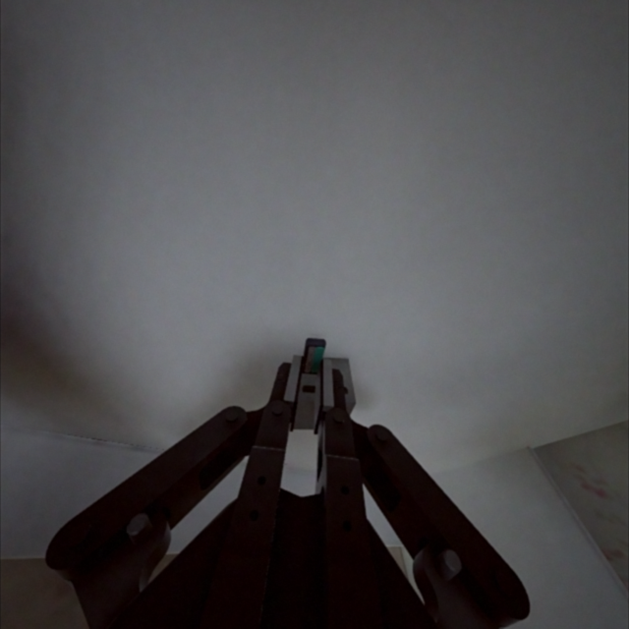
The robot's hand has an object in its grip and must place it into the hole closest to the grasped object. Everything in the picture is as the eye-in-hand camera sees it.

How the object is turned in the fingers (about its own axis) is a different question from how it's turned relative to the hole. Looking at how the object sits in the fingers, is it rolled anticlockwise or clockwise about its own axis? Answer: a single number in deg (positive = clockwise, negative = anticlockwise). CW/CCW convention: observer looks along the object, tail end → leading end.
-4
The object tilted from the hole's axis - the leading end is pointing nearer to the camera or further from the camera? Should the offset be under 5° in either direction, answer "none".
Further
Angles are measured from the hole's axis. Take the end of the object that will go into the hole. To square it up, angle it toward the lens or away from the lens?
Toward the lens
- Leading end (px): (309, 370)
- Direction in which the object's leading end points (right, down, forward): [-0.11, 0.60, 0.79]
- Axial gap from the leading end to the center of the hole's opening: 21.2 mm
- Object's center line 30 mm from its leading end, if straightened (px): (314, 340)
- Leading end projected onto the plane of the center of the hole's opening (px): (306, 387)
